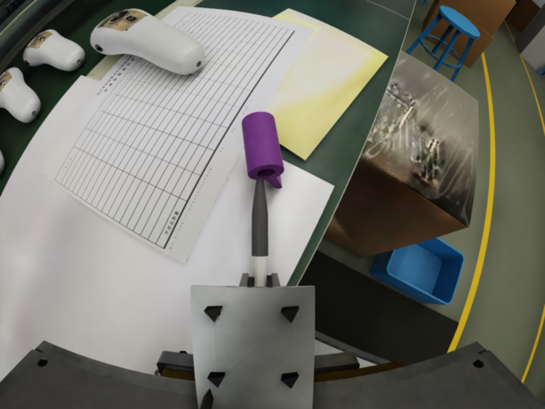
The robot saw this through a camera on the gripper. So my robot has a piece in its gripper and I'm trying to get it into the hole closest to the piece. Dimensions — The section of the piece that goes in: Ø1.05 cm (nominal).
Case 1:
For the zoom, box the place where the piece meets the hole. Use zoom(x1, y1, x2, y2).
zoom(230, 150, 330, 250)
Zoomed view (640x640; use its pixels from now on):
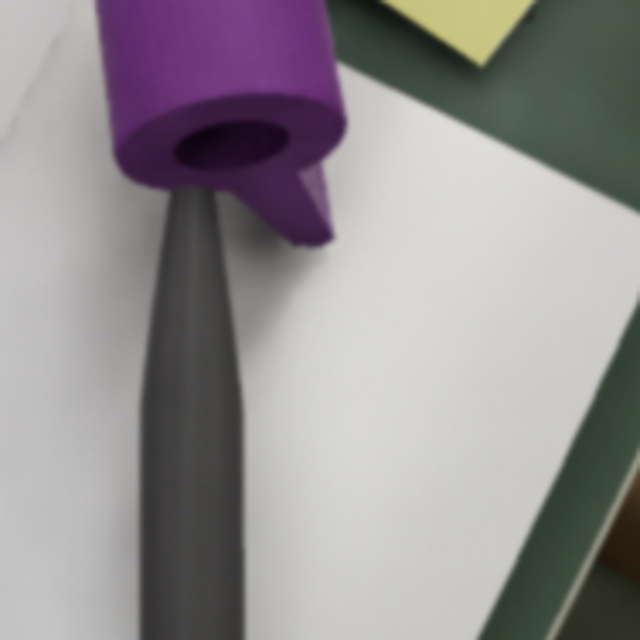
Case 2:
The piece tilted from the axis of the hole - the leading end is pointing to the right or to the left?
right
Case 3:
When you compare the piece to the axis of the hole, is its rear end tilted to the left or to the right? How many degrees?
left, 9°
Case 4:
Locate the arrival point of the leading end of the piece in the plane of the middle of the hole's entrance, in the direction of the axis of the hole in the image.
[187, 159]
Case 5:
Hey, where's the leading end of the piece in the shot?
[191, 187]
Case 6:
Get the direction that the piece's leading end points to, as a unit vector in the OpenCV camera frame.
[0.00, -1.00, 0.08]
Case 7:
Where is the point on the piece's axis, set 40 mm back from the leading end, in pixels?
[191, 586]
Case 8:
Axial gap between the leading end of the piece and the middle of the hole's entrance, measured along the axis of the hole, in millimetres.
3 mm
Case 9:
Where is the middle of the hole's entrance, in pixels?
[231, 146]
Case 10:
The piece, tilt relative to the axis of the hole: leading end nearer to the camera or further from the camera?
nearer
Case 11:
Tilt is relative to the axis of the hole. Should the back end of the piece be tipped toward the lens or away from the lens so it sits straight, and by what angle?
Toward the lens, 12°
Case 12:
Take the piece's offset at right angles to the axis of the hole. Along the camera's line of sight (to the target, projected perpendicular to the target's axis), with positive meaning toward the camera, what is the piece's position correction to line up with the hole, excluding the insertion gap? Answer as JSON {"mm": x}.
{"mm": 2}
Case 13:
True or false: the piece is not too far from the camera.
False
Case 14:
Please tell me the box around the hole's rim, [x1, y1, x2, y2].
[173, 120, 289, 170]
